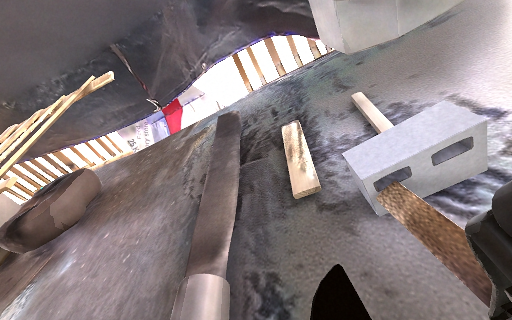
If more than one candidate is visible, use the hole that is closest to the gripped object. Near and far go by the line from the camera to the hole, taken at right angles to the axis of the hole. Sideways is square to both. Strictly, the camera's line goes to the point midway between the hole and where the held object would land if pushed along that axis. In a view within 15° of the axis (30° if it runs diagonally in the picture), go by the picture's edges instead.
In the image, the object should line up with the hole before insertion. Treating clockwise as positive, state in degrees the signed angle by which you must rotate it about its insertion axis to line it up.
+18°
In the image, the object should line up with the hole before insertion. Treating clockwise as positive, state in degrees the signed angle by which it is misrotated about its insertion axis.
-18°
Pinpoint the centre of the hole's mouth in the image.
(392, 179)
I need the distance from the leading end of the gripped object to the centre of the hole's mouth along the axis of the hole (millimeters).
1.6 mm
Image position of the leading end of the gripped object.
(387, 191)
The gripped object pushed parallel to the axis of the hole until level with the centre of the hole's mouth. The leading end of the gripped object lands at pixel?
(385, 189)
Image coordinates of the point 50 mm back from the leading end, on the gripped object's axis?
(477, 266)
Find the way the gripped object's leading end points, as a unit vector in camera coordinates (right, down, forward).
[-0.16, -0.44, 0.88]
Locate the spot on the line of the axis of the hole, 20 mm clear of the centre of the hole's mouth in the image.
(416, 204)
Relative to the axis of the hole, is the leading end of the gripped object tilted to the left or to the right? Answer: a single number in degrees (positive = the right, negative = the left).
-8
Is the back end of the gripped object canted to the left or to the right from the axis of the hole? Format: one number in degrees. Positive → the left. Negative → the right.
-8
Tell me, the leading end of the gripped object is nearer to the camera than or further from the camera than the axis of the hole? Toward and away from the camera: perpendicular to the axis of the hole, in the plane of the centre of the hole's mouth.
Further
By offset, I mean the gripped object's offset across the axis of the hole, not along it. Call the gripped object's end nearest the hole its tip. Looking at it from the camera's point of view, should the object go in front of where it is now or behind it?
front
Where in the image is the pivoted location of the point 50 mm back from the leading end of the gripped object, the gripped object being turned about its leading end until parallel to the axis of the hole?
(460, 278)
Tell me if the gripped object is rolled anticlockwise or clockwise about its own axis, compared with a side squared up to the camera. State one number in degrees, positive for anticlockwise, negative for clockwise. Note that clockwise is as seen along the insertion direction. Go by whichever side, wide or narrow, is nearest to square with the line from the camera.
0
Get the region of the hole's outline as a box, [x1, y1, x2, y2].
[375, 168, 409, 190]
